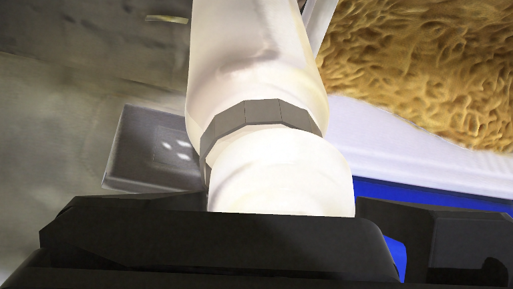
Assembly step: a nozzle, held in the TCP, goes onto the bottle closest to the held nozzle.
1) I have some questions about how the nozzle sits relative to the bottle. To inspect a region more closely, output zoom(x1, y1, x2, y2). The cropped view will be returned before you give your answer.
zoom(170, 39, 420, 289)
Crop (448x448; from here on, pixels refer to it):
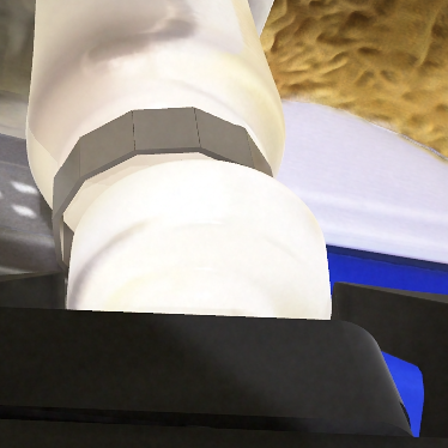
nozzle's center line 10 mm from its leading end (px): [198, 296]

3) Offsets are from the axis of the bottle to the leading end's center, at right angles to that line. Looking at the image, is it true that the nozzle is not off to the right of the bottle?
No

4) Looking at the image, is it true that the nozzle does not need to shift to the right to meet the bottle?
Yes
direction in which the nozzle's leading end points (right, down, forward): [0.04, -0.67, 0.75]
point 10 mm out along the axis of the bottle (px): [170, 270]

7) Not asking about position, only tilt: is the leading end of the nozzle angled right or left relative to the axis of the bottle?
right

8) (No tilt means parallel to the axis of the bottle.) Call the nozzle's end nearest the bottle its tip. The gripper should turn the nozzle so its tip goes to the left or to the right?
So the tip goes to the left.
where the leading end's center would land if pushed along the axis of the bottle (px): [195, 235]
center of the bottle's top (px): [167, 237]
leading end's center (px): [198, 260]
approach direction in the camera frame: [-0.06, -0.66, 0.75]
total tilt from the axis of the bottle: 6°
